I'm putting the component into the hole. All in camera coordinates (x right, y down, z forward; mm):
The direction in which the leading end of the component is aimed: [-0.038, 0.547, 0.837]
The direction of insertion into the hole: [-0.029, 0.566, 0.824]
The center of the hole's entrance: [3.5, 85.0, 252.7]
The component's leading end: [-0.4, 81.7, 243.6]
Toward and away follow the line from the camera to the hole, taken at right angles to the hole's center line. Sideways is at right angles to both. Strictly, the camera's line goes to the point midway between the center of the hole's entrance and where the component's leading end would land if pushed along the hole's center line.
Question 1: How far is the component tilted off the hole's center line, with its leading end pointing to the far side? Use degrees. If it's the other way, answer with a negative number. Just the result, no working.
1
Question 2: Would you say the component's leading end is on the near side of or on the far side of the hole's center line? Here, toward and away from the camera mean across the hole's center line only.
Near side
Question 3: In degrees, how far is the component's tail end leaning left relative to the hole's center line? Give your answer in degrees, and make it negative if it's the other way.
-1
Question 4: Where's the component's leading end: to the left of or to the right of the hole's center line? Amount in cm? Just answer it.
Left, 0.4 cm
